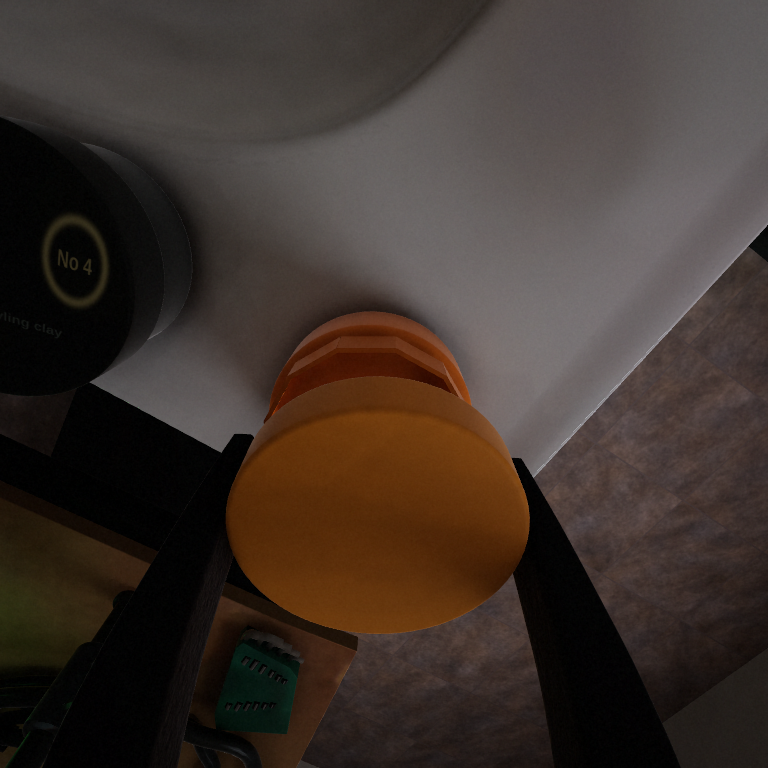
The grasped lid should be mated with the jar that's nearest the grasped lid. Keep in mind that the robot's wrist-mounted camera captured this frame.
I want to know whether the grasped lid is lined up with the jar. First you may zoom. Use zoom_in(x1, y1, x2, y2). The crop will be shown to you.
zoom_in(220, 300, 620, 700)
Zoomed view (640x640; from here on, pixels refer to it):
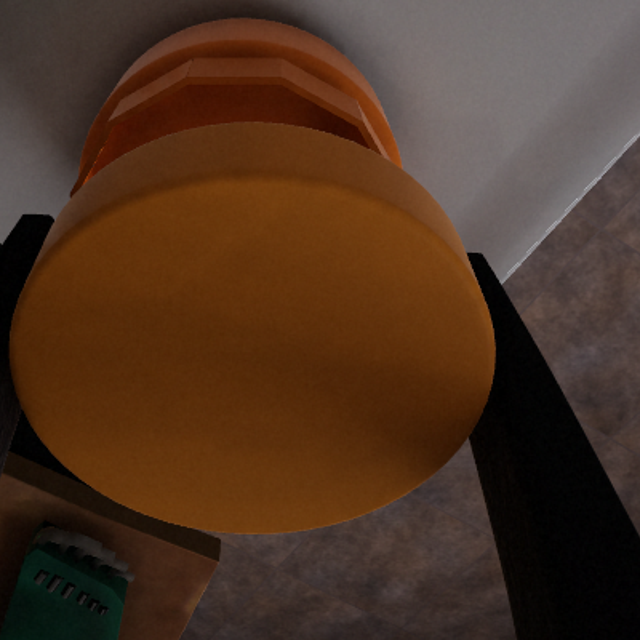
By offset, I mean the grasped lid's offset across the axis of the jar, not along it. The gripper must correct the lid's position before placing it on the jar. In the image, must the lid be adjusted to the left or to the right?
To the left
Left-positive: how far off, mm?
-4.2 mm
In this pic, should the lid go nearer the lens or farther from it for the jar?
Nearer
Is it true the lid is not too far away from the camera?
No
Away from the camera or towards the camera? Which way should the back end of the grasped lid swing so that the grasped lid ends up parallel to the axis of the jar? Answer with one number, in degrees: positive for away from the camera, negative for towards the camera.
-5
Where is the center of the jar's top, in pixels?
(237, 234)
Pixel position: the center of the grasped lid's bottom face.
(253, 311)
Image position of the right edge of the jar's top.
(406, 248)
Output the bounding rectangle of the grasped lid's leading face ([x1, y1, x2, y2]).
[37, 119, 470, 458]
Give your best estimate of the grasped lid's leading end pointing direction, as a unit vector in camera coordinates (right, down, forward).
[0.01, -0.46, 0.89]
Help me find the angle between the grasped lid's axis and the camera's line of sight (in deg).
41 degrees
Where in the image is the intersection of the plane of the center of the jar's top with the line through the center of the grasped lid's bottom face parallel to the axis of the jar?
(257, 247)
